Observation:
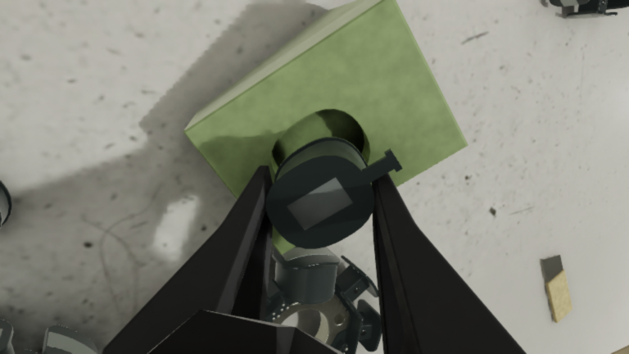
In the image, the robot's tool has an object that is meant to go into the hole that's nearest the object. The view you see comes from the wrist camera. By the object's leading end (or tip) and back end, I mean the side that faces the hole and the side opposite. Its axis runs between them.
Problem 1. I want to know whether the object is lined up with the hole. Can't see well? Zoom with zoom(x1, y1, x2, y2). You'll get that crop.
zoom(170, 70, 390, 290)
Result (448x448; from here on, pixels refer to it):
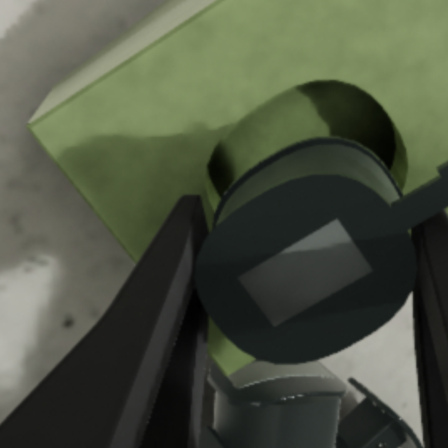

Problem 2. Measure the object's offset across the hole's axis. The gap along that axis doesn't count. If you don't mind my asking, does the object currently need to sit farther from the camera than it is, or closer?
closer

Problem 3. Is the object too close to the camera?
No.

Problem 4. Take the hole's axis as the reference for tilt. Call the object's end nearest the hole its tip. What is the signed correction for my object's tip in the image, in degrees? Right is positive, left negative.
-7°

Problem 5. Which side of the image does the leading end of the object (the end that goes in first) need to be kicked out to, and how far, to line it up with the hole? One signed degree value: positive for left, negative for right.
7°

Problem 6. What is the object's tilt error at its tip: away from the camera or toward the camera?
The tip is off by 3° away from the camera.

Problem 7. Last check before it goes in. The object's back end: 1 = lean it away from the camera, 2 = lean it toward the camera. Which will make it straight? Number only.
1
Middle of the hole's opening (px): [307, 175]
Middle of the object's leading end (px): [310, 224]
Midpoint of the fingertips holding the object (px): [308, 215]
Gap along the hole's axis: 12.9 mm
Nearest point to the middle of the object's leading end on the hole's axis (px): [314, 201]
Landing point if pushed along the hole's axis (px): [303, 197]
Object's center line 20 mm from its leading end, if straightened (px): [322, 275]
